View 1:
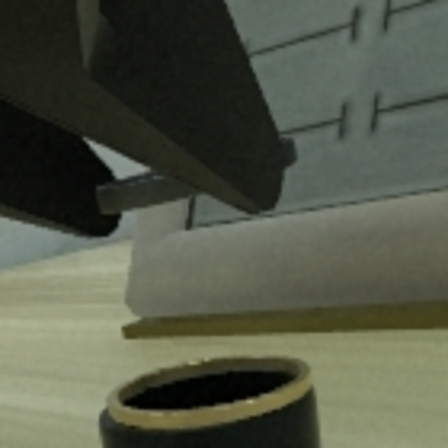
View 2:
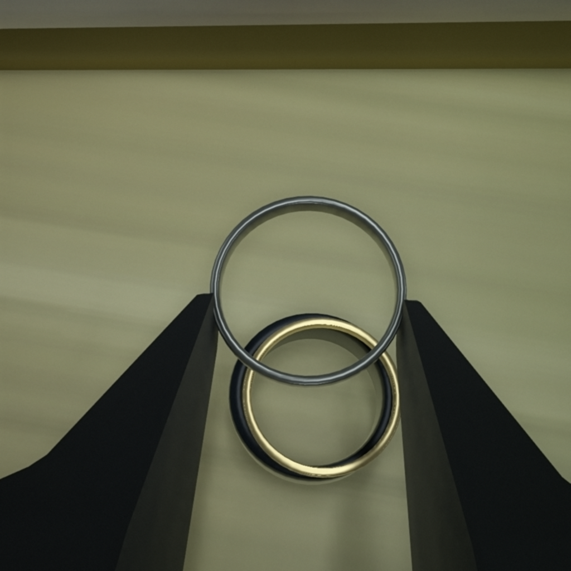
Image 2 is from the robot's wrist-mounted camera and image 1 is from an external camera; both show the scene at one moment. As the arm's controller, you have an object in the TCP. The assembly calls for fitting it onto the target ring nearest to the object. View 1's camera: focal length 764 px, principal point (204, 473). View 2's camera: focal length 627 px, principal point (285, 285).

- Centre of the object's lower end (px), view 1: (198, 187)
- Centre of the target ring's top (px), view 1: (207, 379)
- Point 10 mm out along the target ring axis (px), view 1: (191, 282)
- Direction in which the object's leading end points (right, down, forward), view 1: [0.24, 0.88, 0.41]
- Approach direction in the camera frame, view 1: [0.16, 0.92, 0.35]
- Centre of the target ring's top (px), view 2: (322, 392)
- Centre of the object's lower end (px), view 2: (307, 292)
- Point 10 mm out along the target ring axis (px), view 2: (327, 375)
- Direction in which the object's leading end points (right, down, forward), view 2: [0.03, 0.27, 0.96]
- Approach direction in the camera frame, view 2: [0.00, 0.36, 0.93]
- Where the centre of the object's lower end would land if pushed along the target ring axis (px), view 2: (303, 339)
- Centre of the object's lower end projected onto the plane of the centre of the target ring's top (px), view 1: (226, 360)
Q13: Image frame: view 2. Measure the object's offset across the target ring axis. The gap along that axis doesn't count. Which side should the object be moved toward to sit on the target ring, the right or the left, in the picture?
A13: right
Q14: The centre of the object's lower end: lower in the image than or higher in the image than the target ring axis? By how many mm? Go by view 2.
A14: Higher, 7.3 mm
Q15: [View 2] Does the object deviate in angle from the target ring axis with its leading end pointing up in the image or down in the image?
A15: Up
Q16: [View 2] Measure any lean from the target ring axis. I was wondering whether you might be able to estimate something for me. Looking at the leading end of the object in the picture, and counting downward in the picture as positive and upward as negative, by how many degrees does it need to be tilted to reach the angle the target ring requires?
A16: +6°
